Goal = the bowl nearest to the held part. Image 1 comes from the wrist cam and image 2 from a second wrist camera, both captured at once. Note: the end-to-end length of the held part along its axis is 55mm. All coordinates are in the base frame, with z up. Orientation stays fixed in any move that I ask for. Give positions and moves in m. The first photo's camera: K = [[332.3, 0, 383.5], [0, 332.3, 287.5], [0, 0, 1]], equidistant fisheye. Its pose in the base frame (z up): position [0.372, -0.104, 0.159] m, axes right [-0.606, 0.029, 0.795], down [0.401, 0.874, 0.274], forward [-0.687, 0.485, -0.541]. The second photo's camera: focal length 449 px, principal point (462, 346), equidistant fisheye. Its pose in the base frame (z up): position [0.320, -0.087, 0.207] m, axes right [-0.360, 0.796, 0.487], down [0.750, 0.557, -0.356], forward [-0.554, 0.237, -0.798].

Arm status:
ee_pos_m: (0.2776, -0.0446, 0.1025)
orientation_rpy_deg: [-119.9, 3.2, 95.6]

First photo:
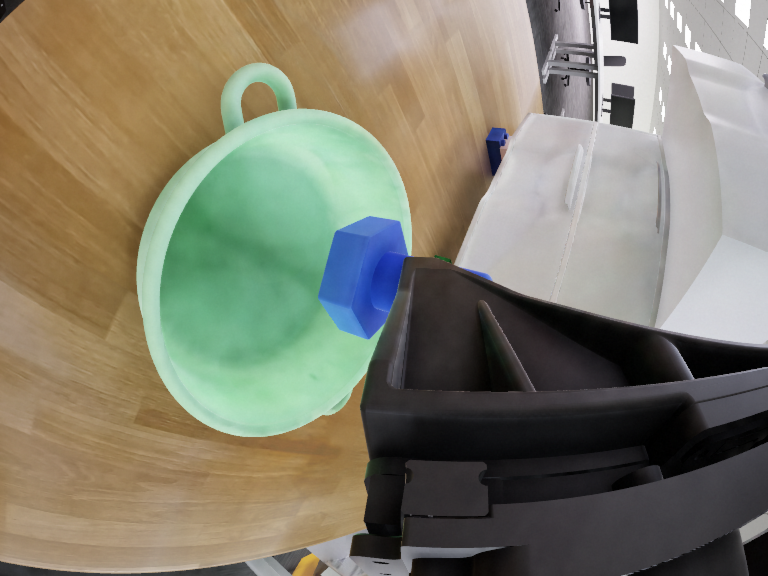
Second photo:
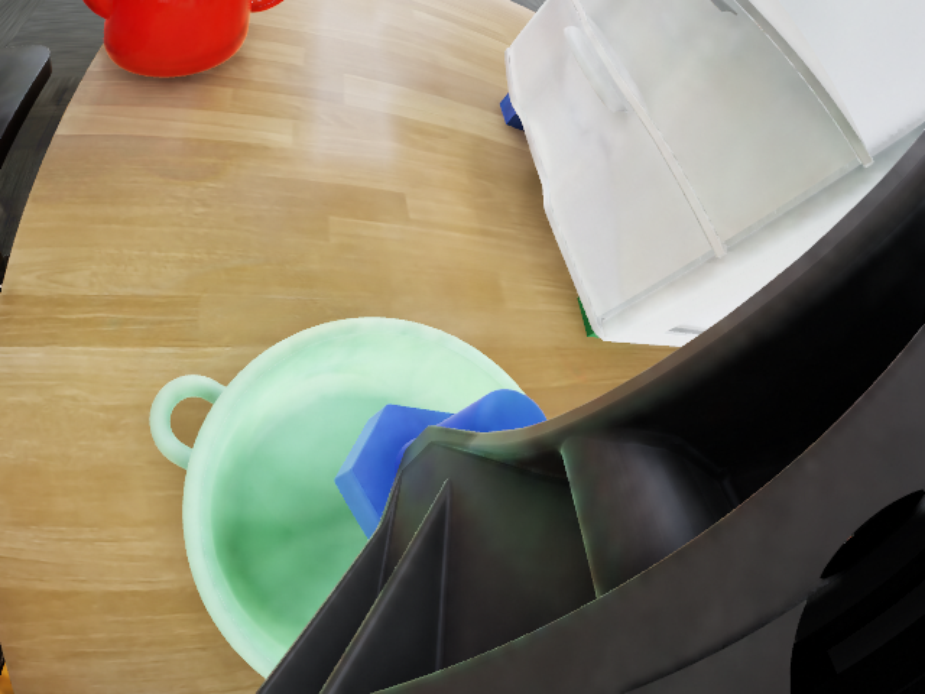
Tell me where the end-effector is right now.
(0.2776, -0.0446, 0.1025)
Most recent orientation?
[-119.9, 3.2, 95.6]
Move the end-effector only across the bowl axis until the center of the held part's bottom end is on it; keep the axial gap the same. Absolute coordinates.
(0.2829, -0.0335, 0.1025)
